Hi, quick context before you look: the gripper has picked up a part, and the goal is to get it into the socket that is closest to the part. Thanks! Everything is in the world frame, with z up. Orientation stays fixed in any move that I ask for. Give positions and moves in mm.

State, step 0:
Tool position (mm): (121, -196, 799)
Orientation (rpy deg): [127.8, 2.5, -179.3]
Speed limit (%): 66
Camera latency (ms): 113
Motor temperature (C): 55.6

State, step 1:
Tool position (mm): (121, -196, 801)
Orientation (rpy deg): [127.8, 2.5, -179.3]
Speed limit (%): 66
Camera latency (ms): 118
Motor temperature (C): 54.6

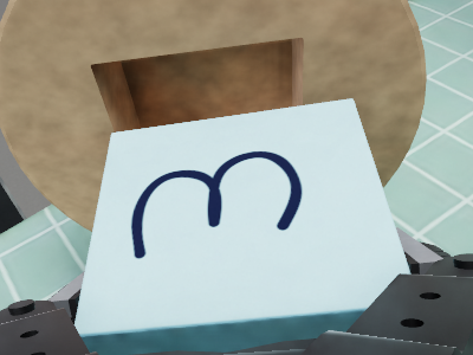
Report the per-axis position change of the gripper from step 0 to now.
(0, 0, 2)
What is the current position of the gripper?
(121, -196, 801)
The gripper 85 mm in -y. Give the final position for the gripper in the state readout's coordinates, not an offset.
(121, -281, 801)
